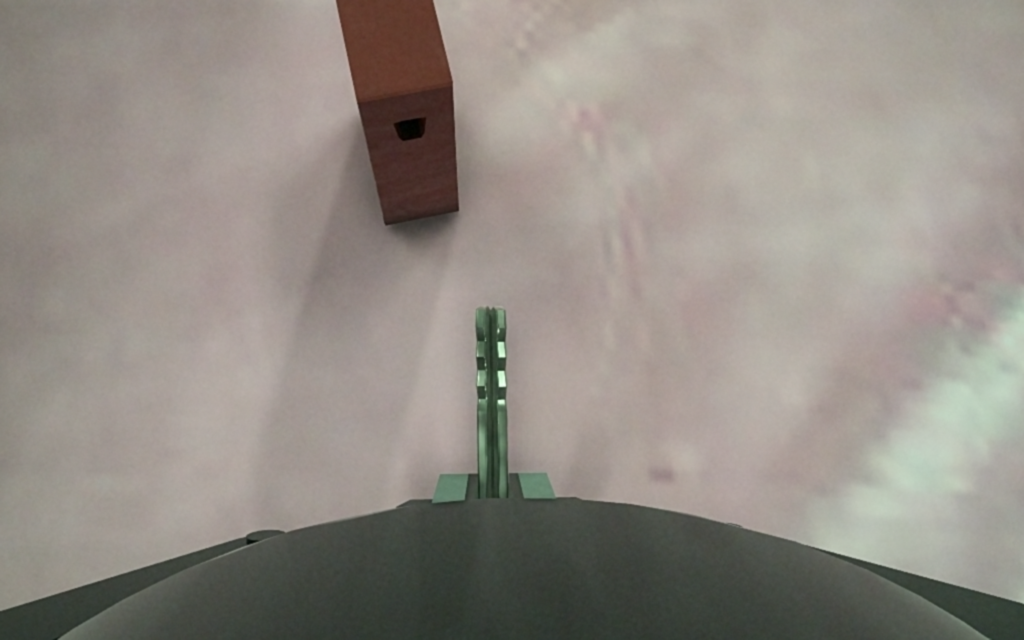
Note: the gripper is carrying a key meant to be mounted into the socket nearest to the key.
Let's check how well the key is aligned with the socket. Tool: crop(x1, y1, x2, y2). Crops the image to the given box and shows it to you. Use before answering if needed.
crop(120, 10, 680, 570)
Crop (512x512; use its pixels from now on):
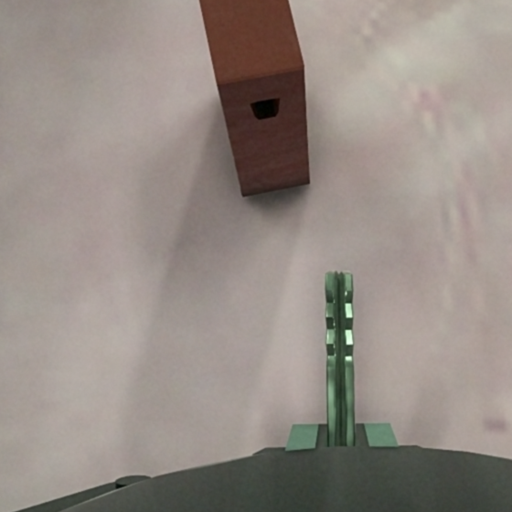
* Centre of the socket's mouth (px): (266, 109)
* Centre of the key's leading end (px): (338, 269)
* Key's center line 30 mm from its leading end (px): (340, 426)
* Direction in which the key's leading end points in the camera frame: [-0.01, -1.00, -0.08]
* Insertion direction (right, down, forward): [-0.23, -0.93, 0.30]
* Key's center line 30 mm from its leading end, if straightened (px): (375, 424)
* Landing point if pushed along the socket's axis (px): (300, 109)
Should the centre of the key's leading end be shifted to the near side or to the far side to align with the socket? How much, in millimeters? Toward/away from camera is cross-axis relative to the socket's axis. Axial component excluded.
Near side, 3 mm
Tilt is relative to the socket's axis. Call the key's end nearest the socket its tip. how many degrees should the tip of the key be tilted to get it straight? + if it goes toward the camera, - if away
-22.8°
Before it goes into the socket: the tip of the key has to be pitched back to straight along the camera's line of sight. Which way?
Away from the lens
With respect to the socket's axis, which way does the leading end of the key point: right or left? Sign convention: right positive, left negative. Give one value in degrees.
12.1
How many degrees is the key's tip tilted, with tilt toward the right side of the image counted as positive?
12.1°
